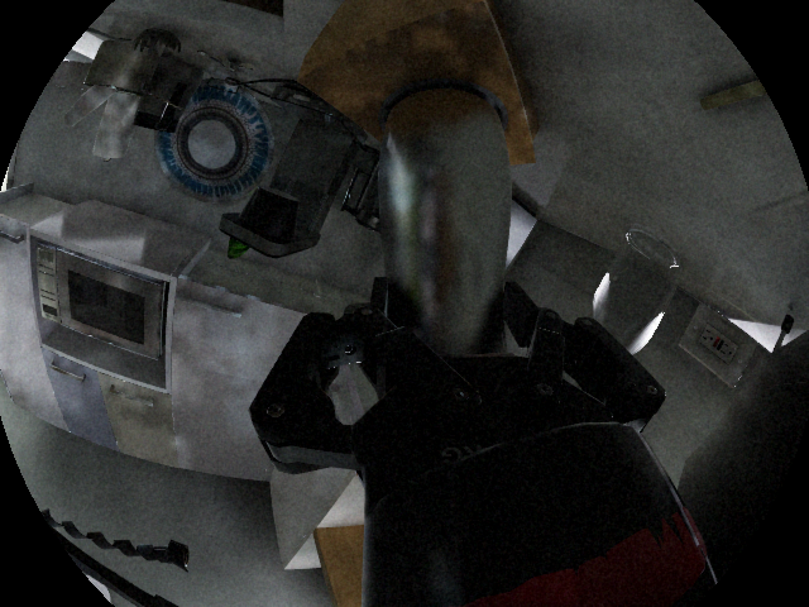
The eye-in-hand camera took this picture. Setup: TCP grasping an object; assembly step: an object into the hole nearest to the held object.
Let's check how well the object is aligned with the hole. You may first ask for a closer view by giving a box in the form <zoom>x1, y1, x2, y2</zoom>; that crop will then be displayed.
<zoom>190, 0, 590, 400</zoom>
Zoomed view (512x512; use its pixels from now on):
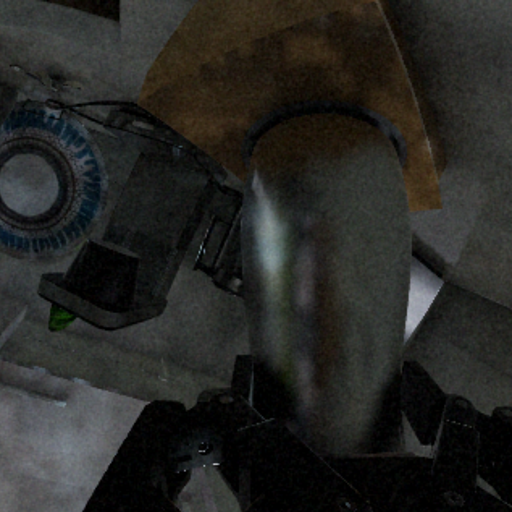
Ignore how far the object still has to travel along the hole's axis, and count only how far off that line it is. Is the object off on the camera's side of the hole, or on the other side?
the camera's side
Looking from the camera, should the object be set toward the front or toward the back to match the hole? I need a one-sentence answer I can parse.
It should be set toward the back.
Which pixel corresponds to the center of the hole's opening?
(324, 156)
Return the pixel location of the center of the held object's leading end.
(324, 157)
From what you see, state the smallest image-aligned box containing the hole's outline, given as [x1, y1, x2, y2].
[248, 106, 399, 193]
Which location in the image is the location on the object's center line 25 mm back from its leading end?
(325, 194)
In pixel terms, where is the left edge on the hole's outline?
(249, 159)
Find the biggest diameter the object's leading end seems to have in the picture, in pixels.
139 px
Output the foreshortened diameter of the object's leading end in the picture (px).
80 px
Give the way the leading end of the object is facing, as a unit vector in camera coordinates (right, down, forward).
[0.03, -1.00, 0.02]
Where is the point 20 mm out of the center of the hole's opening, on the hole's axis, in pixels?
(324, 184)
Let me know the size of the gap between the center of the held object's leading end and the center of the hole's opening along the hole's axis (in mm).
5.7 mm
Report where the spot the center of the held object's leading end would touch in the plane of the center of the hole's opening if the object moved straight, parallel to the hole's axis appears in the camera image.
(324, 150)
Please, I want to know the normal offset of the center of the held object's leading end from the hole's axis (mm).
6.6 mm
